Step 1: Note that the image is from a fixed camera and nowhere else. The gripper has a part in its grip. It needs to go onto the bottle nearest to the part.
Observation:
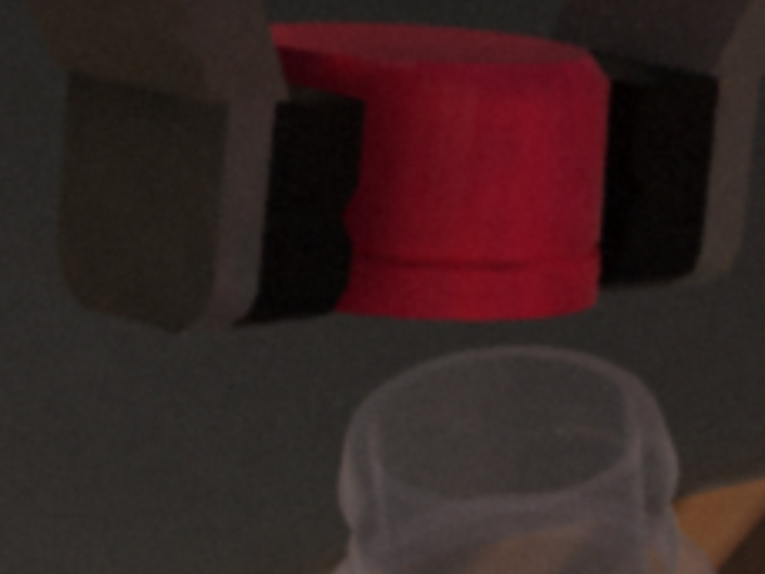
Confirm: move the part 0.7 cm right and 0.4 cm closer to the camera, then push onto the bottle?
Not yet. Tilt the part's top 9° left and 21° closer to the camera, pivoting on its lower end. Then make that move, and guide it straight on.
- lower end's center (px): (401, 286)
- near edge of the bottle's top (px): (512, 514)
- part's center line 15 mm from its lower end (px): (413, 97)
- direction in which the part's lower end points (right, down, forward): [-0.06, 0.97, 0.22]
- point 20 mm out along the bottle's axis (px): (485, 208)
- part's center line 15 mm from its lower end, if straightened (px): (385, 119)
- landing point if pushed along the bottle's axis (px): (412, 406)
